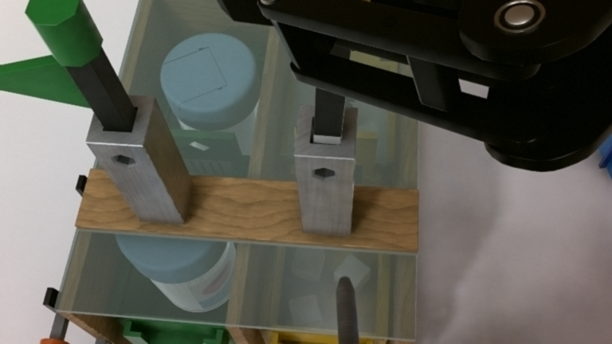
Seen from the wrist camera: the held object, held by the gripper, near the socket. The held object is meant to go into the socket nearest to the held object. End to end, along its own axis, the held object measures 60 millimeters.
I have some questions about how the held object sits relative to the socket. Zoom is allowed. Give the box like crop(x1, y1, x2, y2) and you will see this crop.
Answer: crop(180, 94, 430, 344)
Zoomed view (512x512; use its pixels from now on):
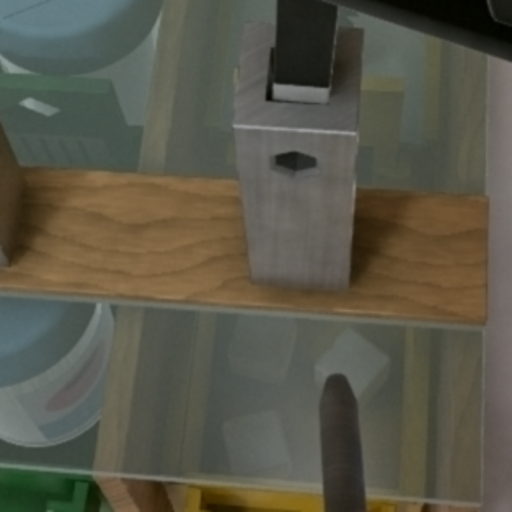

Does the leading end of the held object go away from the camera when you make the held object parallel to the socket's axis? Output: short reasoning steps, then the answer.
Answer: If it were straight, the held object would be seen about 72° from end-on
It's seen about 54° from end-on
Its back end leans 72 - 54 = 18° toward the camera, so its leading end points away from the camera
=> no

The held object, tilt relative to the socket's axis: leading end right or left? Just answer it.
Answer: left

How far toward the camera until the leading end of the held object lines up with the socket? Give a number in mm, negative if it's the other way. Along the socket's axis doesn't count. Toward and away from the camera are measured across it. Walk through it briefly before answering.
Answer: Leading end at (336, 378), socket at (295, 164)
Gap along the axis ≈ 37.2 mm
Pushed straight in, it lands at (351, 160)
Its miss has a component of 8.5 px toward the camera
Scale that way ≈ 2.75 px/mm
Offset = 8.5 / 2.75 = 3.1 mm
=> -3.1
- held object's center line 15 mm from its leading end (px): (342, 464)
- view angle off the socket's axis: 63°
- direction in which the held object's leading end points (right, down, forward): [-0.01, -0.70, 0.71]
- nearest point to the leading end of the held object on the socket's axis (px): (276, 379)
